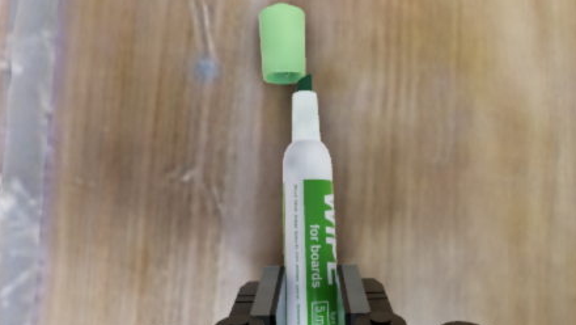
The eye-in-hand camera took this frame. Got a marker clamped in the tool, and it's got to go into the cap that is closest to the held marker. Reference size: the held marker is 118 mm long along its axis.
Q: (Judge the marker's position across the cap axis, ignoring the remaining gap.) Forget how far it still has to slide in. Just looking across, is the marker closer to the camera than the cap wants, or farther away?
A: closer
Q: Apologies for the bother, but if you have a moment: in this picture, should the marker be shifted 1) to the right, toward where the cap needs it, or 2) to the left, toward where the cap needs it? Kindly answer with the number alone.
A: 2
